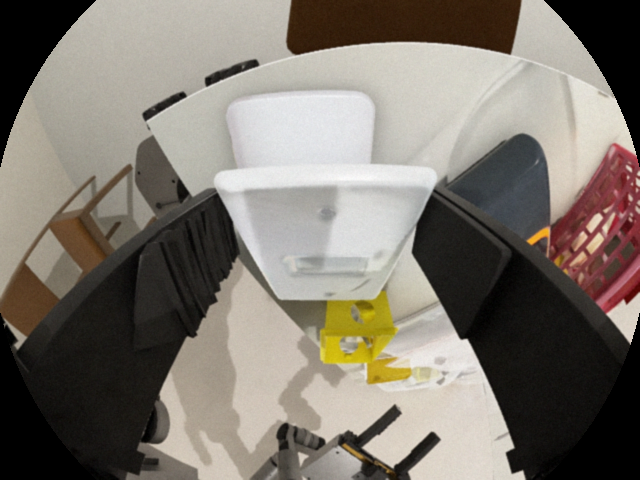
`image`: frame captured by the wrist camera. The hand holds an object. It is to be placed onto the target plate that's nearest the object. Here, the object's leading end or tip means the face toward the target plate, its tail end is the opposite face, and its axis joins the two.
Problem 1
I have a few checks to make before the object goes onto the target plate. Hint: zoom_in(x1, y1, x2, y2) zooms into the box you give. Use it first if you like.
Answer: zoom_in(160, 40, 500, 380)
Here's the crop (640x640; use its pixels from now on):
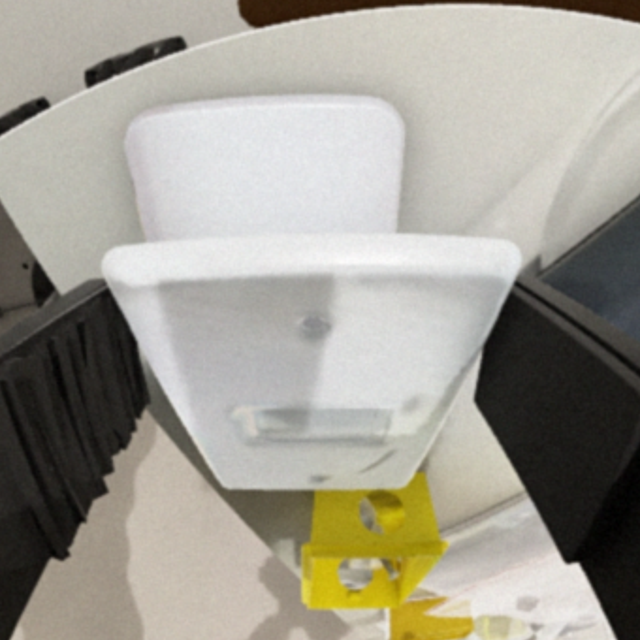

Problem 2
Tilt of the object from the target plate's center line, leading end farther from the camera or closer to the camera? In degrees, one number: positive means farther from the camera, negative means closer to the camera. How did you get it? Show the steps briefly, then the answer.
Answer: If it were straight, the object would be seen about 49° from end-on
It's seen about 61° from end-on
Its tail end leans 61 - 49 = 12° farther from the camera, so its leading end points closer to the camera
=> -12

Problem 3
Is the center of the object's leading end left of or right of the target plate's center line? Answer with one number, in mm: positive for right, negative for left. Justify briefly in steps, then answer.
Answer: Leading end at [314, 406], target plate at [271, 306]
Gap along the axis ≈ 28.1 mm
Pushed straight on, it lands at [313, 336]
Its miss has a component of 44.2 px right
Scale that way ≈ 3.39 px/mm
Offset = 44.2 / 3.39 = 13.0 mm
=> 13.0

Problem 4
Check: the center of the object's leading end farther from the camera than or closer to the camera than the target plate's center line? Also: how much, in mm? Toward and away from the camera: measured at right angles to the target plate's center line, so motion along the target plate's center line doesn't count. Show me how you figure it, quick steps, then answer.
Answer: Leading end at [314, 406], target plate at [271, 306]
Gap along the axis ≈ 28.1 mm
Pushed straight on, it lands at [313, 336]
Its miss has a component of 27.9 px farther from the camera
Scale that way ≈ 2.67 px/mm
Offset = 27.9 / 2.67 = 10.4 mm
=> farther, 10.4 mm
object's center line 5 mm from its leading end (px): [314, 423]
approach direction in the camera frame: [0.02, -0.71, 0.70]
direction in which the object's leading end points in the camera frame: [0.00, -0.84, 0.55]
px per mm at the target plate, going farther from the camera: 2.8
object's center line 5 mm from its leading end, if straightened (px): [314, 421]
